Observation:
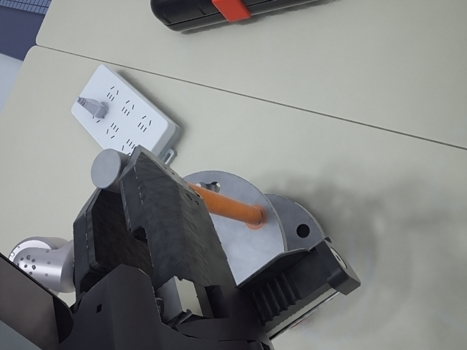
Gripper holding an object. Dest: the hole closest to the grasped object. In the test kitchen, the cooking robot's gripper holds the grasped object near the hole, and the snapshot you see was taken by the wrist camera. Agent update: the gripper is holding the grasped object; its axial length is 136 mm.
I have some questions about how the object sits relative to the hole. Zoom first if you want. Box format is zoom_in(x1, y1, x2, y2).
zoom_in(200, 160, 300, 260)
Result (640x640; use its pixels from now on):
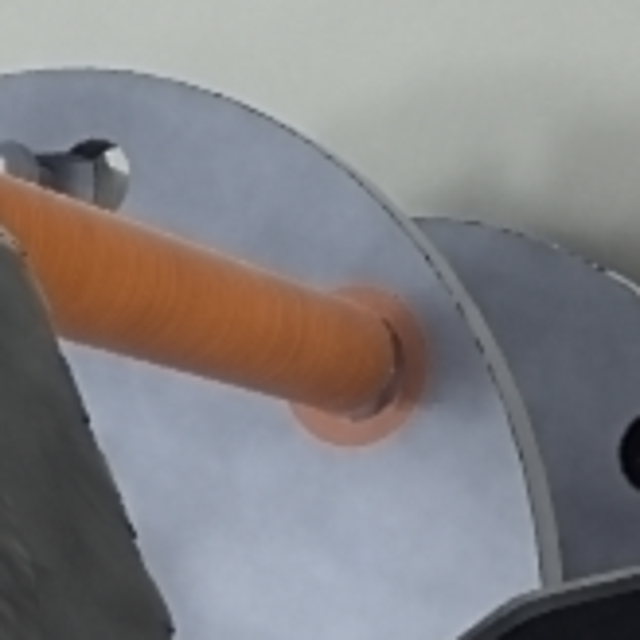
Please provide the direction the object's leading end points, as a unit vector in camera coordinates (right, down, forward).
[0.48, 0.23, 0.85]
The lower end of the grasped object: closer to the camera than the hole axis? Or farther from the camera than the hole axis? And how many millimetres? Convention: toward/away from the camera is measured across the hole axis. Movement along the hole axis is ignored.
Closer, 3 mm
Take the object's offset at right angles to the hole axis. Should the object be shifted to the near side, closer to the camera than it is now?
No
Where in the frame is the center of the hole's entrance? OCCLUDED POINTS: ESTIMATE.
[353, 365]
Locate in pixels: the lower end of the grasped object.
[357, 362]
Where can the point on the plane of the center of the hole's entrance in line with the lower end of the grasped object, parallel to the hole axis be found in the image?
[376, 367]
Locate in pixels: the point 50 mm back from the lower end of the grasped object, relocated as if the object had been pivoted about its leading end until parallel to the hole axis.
[117, 292]
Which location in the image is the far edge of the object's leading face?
[318, 351]
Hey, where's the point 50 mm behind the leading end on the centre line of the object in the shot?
[120, 286]
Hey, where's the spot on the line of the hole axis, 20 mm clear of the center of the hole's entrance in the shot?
[268, 341]
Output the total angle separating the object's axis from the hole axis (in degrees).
0.7°
